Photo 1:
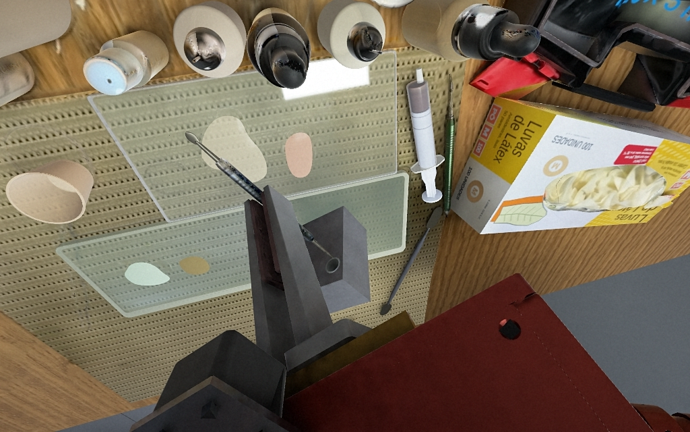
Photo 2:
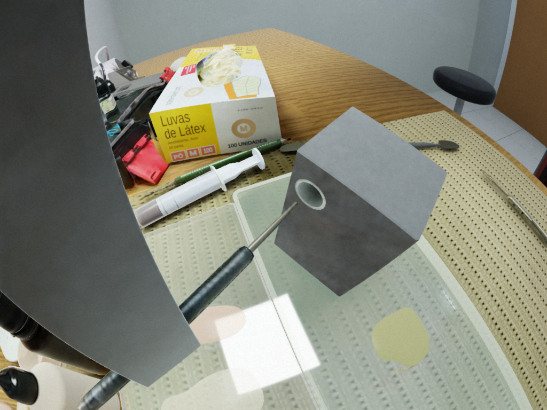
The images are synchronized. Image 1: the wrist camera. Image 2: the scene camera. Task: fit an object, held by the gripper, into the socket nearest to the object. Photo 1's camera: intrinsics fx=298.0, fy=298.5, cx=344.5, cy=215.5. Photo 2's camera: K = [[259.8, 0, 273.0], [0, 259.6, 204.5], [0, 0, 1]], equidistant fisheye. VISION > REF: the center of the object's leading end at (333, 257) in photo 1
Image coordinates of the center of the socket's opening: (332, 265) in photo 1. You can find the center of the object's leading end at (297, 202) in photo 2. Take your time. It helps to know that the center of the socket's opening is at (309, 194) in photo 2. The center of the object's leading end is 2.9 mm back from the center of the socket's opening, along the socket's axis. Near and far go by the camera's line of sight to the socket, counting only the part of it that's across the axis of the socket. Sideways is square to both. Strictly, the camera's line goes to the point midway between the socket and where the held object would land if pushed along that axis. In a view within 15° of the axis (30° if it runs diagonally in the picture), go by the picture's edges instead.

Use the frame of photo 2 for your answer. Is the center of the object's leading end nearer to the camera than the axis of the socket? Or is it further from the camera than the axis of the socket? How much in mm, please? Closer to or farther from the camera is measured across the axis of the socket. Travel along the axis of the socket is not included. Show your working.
Photo 2: leading end at (297, 202), socket at (309, 194)
Photo 1: leading end at (333, 257), socket at (332, 265)
Let g be the gap along the axis, d the offset away from photo 2's camera, and s the offset downward in photo 2
s ≈ -1.3 mm
In photo 2 it looks 4.8 mm out along the axis: 0.83 g + 0.56 d = 4.8
In photo 1 it looks -4.4 mm across the axis (down is positive): -0.83 d + 0.56 s = -4.4
Solving: g = 2.8 mm, d = 4.4 mm
Answer: Further, 4.4 mm
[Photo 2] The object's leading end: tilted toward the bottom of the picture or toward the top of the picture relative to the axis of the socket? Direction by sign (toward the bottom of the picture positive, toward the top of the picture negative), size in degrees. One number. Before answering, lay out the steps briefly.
Leading end at (297, 202)
50 mm back along its center line: (189, 309)
If it were straight, that would be at (187, 307)
The difference has a component of 1.8 px toward the bottom of the picture
At about 3.49 px/mm, that's 1.8 / 3.49 = 0.5 mm
Its rear end leans asin(0.5 / 50) = 1° that way, so its leading end points toward the top of the picture
Answer: -1
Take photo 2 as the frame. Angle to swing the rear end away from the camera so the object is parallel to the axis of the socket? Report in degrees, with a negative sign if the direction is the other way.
-1
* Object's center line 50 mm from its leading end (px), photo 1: (285, 217)
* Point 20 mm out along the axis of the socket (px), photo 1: (315, 251)
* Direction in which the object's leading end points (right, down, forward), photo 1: [0.56, 0.58, 0.59]
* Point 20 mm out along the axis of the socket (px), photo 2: (271, 233)
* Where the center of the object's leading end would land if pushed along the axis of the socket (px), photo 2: (302, 197)
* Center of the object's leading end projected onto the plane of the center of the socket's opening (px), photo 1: (335, 259)
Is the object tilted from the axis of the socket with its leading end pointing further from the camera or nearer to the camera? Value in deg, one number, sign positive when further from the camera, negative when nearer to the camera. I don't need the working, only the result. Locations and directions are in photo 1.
-1
